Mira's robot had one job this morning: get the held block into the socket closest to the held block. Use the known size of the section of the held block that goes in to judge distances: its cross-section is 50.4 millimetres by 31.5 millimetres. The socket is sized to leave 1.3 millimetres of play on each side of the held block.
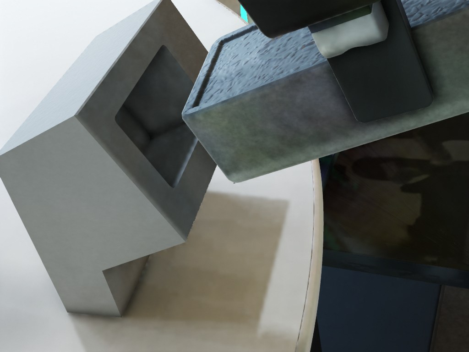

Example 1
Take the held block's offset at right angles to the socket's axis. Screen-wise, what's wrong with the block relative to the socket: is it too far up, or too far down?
It's too far down on the screen.
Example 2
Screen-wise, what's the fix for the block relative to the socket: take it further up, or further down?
Take it further up on the screen.
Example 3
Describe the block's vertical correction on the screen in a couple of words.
Move it up
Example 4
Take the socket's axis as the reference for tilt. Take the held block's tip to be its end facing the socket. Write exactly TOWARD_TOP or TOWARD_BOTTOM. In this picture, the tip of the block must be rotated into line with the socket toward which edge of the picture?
TOWARD_BOTTOM
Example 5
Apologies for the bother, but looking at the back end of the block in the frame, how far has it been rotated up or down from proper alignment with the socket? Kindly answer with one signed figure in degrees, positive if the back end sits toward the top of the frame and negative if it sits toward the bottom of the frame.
-4°
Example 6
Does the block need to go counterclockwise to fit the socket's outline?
No
